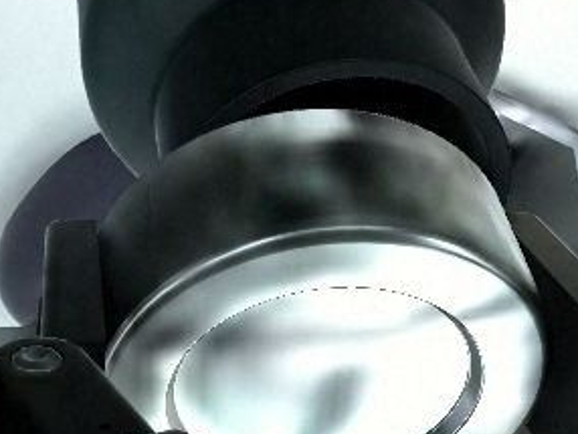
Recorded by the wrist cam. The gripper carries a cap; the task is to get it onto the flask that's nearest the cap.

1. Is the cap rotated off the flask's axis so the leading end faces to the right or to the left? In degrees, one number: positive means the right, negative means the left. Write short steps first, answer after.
Leading end at (295, 268)
20 mm back along its center line: (321, 385)
If it were straight, that would be at (323, 381)
The difference has a component of 3.6 px to the left
At about 8.14 px/mm, that's 3.6 / 8.14 = 0.4 mm
Its back end leans asin(0.4 / 20) = 1° that way, so its leading end points to the right
Final answer: +1

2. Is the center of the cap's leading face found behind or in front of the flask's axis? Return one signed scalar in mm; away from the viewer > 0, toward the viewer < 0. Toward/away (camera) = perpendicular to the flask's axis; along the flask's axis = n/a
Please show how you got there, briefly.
Leading end at (295, 268), flask at (339, 202)
Gap along the axis ≈ 8.3 mm
Pushed straight on, it lands at (284, 228)
Its miss has a component of 10.5 px away from the viewer
Scale that way ≈ 5.21 px/mm
Offset = 10.5 / 5.21 = 2.0 mm
Final answer: +2.0

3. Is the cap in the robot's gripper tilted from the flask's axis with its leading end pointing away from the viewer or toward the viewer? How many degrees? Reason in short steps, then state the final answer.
If it were straight, the cap would be seen about 45° from end-on
It's seen about 47° from end-on
Its back end leans 47 - 45 = 2° away from the viewer, so its leading end points toward the viewer
Final answer: Toward, 2°
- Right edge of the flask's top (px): (514, 157)
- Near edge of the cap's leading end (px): (247, 115)
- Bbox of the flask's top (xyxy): [167, 59, 514, 323]
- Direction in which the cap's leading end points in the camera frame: [-0.03, -0.61, 0.79]
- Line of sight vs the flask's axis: 43°
